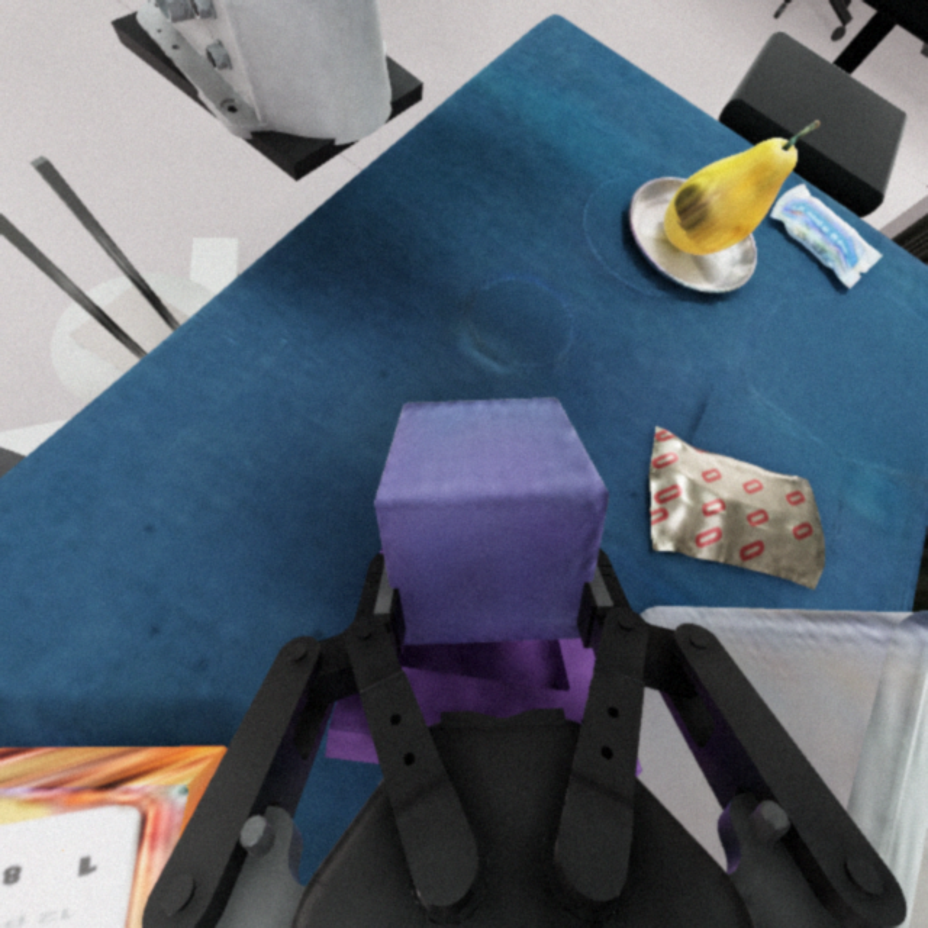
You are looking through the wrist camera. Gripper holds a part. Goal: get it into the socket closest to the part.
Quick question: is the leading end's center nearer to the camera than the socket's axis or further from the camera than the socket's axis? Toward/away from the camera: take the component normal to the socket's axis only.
Further
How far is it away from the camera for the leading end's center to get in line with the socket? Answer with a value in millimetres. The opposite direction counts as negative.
-5
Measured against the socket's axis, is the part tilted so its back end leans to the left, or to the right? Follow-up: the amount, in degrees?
13° left
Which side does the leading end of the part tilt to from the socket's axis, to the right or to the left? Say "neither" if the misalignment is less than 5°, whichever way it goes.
Right
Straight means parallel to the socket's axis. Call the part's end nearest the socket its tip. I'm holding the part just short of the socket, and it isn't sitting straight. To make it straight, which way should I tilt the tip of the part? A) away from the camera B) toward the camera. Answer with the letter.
B
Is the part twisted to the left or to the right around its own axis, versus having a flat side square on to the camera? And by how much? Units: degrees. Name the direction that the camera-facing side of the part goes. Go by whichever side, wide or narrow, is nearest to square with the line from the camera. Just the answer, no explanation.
3° right
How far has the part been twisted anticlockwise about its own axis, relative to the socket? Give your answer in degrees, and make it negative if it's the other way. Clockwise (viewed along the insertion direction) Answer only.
1
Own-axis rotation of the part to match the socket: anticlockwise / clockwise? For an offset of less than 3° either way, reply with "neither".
neither
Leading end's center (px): (484, 572)
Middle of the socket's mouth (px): (477, 601)
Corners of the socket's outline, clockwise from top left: (410, 536), (539, 559), (570, 691), (384, 664)
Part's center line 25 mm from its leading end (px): (484, 530)
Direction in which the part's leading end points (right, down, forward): [0.03, 0.85, 0.53]
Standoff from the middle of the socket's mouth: 14 mm
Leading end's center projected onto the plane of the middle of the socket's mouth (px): (478, 593)
